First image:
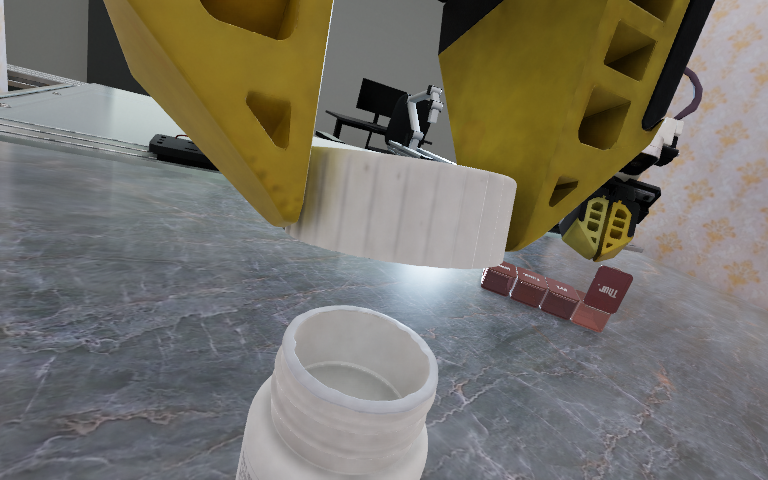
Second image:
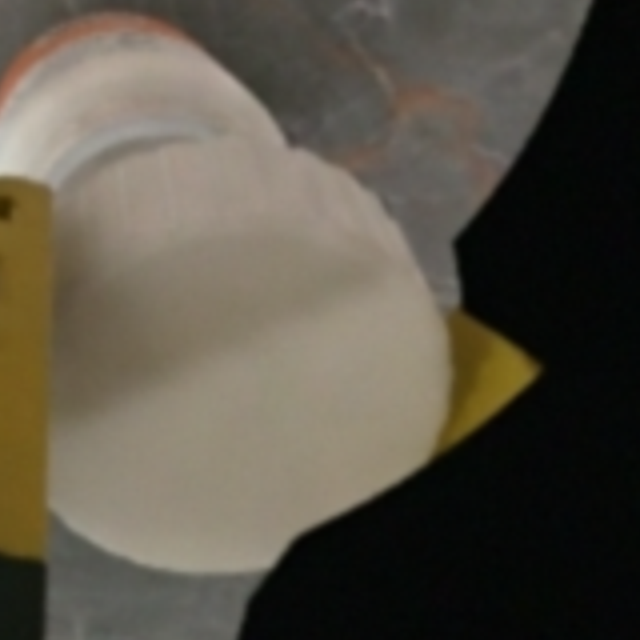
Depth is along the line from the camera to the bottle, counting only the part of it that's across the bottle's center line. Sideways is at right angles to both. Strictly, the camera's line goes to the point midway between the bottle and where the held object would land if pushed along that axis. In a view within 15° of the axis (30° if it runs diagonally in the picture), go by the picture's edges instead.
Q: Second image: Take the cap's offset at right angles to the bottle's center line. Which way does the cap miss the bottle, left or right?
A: right

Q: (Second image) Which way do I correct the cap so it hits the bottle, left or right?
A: left

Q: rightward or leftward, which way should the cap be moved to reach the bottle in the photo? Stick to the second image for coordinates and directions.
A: leftward

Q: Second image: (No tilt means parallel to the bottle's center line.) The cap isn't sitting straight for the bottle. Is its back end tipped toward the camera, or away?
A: Away

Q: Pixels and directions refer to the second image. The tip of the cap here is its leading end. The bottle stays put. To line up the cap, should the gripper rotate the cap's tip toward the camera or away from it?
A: Rotate the tip 12° away from the camera.

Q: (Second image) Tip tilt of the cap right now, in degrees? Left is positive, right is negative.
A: -6°

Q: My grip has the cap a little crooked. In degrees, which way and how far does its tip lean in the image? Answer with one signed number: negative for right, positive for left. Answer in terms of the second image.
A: -6°

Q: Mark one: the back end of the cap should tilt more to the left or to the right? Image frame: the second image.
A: right
